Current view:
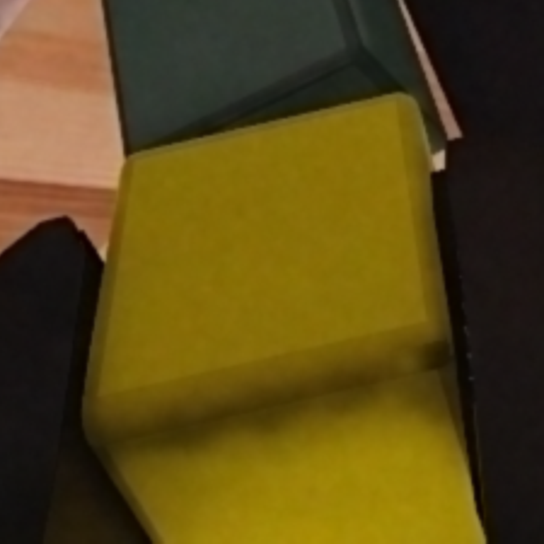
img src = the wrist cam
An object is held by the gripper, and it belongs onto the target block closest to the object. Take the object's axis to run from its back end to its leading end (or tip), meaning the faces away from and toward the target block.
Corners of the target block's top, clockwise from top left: (119, 171), (363, 51), (455, 149), (251, 246)
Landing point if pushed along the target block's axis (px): (302, 176)
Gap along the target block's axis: 17.3 mm
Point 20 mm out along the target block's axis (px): (345, 326)

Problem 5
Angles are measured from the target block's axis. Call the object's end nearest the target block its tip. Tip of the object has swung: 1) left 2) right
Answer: 2

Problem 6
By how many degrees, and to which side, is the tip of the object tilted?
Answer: 9° to the right

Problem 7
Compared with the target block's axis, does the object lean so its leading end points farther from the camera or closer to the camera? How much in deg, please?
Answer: Farther, 19°
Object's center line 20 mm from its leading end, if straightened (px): (391, 511)
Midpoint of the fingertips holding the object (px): (293, 259)
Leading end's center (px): (339, 315)

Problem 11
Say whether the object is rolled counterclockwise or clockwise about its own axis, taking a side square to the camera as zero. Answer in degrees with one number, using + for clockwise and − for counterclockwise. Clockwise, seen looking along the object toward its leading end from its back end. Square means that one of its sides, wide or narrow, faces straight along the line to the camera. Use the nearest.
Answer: -11

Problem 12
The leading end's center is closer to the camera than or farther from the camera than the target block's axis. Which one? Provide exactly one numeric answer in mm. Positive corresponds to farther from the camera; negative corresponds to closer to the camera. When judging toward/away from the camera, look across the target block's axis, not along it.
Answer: +4.1

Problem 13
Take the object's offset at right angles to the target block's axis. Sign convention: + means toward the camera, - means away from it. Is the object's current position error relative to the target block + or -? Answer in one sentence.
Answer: The error is -.

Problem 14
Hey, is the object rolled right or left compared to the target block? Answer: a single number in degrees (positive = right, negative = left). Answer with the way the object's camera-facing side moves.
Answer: +14
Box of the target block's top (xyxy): [119, 51, 455, 246]
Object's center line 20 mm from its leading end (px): (350, 493)
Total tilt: 21°
